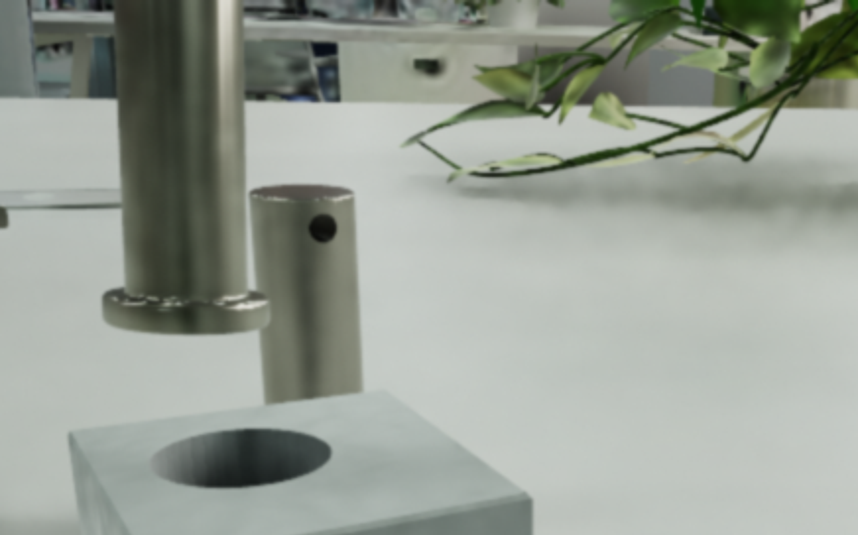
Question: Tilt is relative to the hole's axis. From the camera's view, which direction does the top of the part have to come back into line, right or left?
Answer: Left
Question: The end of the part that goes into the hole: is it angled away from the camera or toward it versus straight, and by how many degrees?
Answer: Toward the camera, 5°
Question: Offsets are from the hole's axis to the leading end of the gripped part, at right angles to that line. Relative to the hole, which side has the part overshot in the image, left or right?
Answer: Left
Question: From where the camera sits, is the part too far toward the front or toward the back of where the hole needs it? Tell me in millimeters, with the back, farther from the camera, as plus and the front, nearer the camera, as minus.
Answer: -1.4 mm
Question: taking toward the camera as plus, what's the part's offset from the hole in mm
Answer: +1.4 mm
